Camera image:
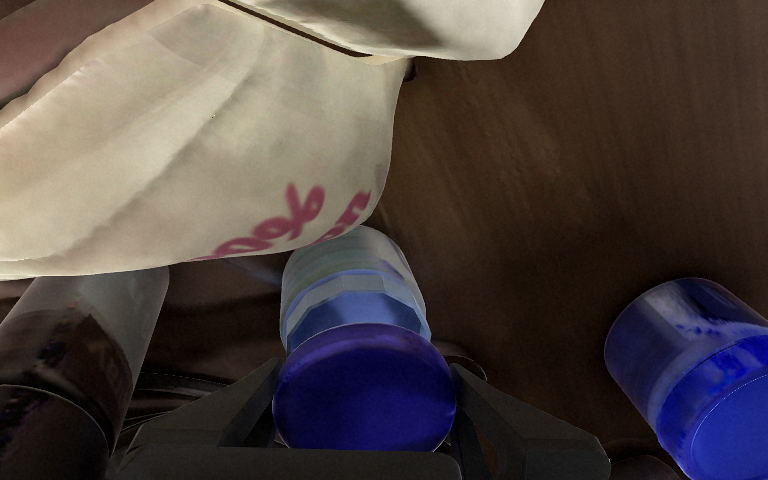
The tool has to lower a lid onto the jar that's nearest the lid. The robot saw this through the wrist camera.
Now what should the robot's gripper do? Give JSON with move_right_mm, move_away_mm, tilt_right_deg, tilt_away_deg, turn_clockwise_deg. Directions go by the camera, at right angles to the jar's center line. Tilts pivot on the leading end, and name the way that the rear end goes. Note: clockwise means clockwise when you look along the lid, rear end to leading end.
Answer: {"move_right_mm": 0.0, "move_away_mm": -3.6, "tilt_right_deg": 6, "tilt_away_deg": 2, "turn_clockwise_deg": 0}

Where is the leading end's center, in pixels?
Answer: (366, 388)

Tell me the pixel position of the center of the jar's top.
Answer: (359, 350)

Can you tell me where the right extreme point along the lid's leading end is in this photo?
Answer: (450, 378)

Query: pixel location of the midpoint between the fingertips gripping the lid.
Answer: (365, 375)

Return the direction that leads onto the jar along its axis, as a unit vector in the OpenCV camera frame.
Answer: [-0.15, -0.46, 0.88]

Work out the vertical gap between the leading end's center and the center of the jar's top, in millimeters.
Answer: 16.3

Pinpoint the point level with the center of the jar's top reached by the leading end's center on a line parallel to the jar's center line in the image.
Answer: (360, 358)
